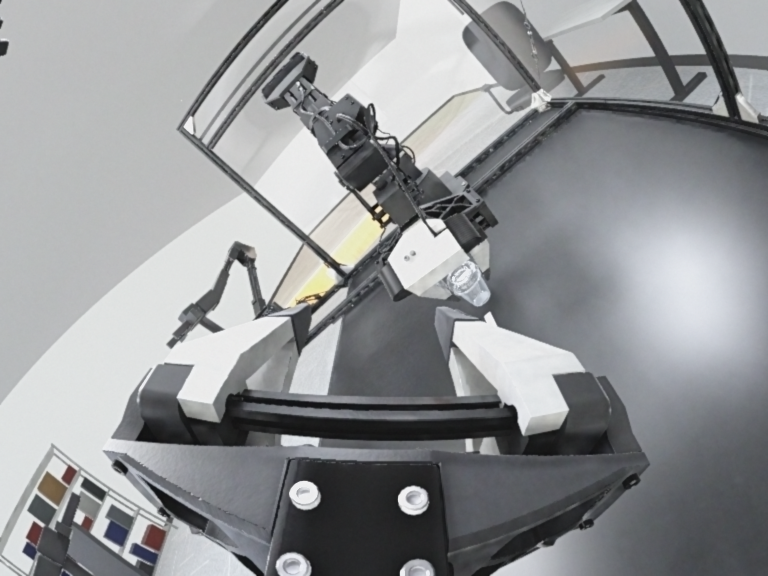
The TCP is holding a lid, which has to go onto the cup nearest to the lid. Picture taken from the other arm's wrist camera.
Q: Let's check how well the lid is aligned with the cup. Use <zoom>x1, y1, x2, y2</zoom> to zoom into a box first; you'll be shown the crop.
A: <zoom>420, 230, 520, 330</zoom>
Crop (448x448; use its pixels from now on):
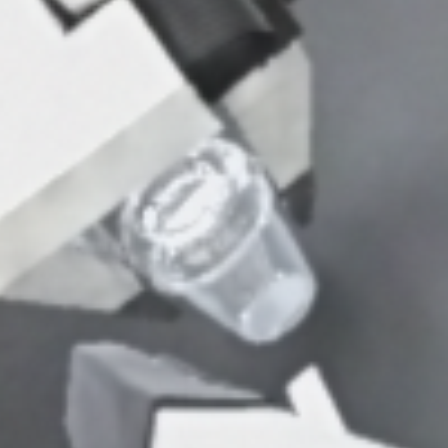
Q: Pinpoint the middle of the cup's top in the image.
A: (208, 230)
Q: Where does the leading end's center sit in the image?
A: (194, 213)
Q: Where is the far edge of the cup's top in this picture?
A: (183, 203)
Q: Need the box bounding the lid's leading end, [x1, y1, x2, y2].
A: [127, 150, 265, 278]
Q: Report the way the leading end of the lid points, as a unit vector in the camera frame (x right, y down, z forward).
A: [0.65, 0.61, 0.45]
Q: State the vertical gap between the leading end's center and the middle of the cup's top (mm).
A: 4.5 mm
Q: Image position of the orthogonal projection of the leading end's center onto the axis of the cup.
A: (199, 220)
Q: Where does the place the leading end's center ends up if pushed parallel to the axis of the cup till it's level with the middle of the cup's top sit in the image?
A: (204, 223)
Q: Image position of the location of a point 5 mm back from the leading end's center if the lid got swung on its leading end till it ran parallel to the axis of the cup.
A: (184, 202)
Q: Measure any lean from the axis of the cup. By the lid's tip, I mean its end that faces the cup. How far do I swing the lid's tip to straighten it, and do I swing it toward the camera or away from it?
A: 6°, toward the camera
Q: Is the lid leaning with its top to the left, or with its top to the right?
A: Top to the right
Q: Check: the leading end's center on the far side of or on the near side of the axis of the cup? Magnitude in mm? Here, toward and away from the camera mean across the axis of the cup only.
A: Can't tell exactly from this view: probably between 2.0 mm to the near side and 9.0 mm to the far side. I'd look again from closer, or from another side.
